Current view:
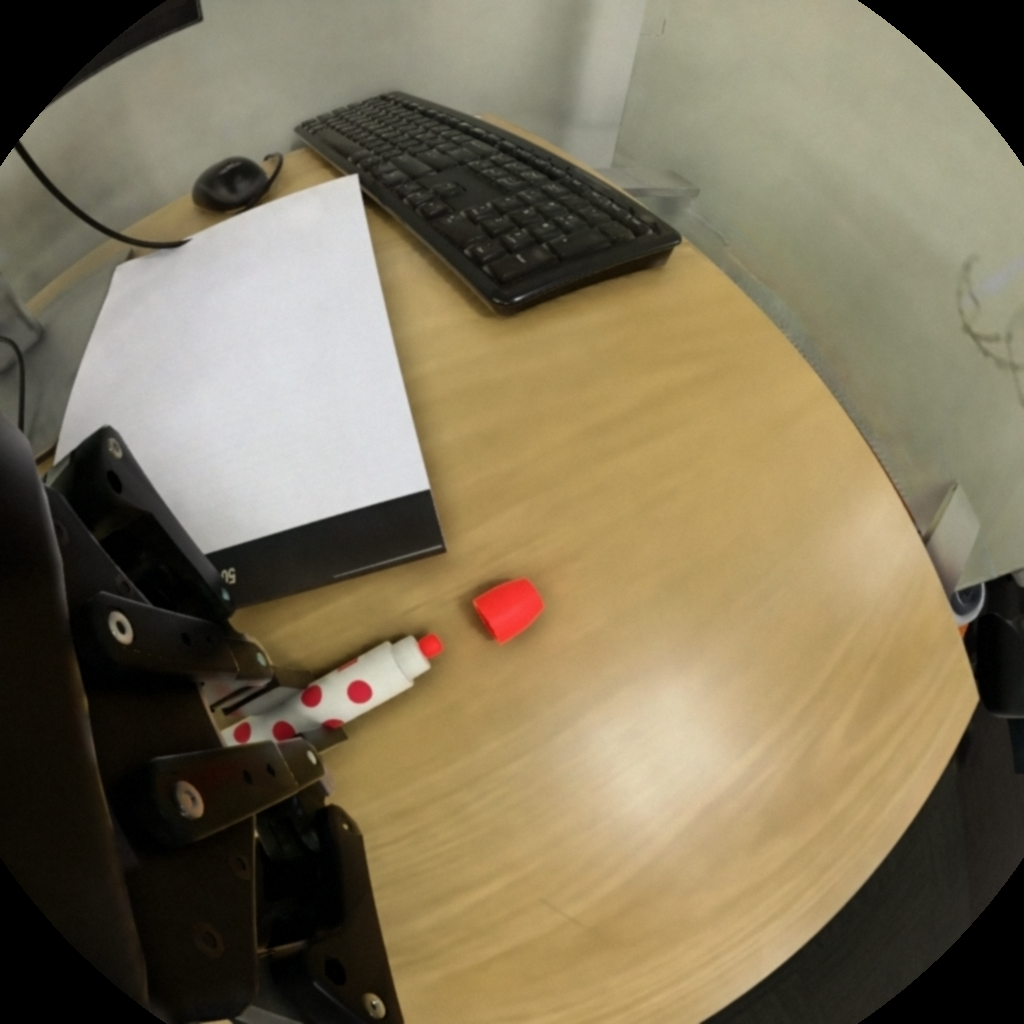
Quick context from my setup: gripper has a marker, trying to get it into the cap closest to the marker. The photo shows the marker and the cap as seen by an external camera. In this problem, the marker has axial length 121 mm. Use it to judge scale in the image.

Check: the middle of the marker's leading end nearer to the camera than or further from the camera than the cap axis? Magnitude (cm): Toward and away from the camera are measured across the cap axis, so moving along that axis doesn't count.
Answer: Unclear from this view: somewhere between 0.90 cm nearer and 0.70 cm further. I'd look again from closer, or from another side.
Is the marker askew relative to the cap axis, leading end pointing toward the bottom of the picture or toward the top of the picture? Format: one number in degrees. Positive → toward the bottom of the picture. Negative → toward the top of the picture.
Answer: 0
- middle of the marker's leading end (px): (439, 640)
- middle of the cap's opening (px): (486, 622)
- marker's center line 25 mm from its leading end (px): (375, 677)
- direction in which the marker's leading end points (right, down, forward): [0.84, -0.48, 0.27]
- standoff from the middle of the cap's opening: 1.65 cm
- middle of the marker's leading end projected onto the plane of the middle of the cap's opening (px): (481, 615)
